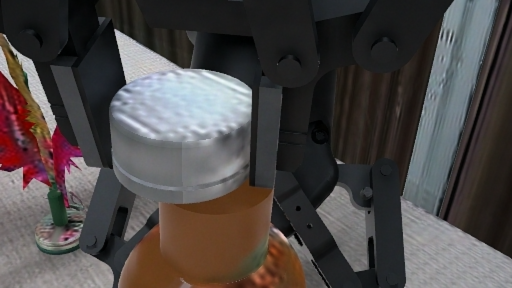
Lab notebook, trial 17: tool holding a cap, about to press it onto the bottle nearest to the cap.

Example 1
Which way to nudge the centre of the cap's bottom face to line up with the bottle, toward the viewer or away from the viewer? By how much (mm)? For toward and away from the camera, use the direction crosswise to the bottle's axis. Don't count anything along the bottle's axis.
Toward, 2.6 mm
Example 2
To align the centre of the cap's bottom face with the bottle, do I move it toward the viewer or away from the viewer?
Toward
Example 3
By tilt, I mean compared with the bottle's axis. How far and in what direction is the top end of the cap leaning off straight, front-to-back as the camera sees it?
4° toward the camera
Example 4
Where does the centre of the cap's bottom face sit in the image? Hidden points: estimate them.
[186, 156]
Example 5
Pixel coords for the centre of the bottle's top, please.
[216, 177]
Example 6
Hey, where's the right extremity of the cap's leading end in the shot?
[256, 154]
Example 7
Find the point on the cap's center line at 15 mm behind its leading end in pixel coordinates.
[183, 112]
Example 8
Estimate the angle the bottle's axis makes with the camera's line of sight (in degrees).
55 deg
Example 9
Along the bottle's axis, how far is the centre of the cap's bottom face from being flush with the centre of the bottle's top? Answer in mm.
5.8 mm
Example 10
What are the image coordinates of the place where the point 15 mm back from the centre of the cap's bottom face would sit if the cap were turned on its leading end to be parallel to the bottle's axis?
[184, 110]
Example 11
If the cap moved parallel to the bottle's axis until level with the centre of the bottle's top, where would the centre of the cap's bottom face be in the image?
[186, 173]
